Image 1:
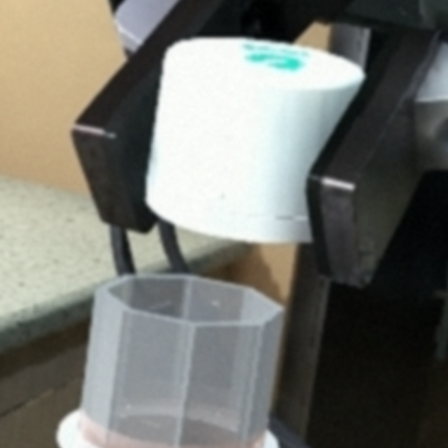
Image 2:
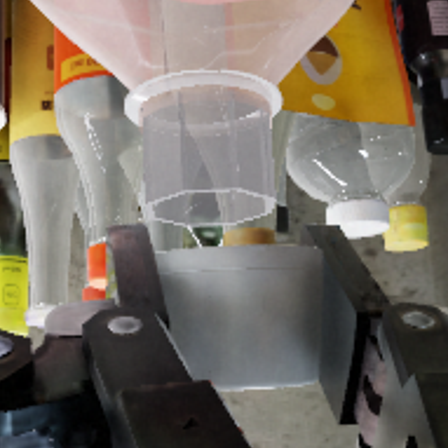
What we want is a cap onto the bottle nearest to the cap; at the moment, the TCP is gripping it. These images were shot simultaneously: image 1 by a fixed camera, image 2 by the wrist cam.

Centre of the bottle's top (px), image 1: [191, 298]
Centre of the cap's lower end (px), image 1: [253, 207]
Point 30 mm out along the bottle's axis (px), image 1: [219, 96]
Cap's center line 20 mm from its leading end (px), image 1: [266, 81]
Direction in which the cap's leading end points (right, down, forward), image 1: [-0.15, 0.94, 0.31]
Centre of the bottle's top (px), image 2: [210, 209]
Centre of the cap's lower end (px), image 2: [232, 254]
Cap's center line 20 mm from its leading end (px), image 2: [236, 366]
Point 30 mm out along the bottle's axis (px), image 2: [216, 361]
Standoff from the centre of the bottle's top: 12 mm
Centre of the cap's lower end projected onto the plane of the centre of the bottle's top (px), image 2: [229, 188]
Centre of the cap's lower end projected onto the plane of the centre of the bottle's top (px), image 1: [242, 284]
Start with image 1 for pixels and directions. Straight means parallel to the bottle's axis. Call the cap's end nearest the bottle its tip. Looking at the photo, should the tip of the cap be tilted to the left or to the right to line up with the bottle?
To the left.
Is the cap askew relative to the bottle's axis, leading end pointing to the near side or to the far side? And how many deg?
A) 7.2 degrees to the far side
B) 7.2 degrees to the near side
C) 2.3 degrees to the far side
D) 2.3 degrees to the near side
A
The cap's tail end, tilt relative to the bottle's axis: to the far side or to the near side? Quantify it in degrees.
Near side, 7.2 degrees
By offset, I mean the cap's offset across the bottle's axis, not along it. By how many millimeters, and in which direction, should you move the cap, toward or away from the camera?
12 mm toward the camera
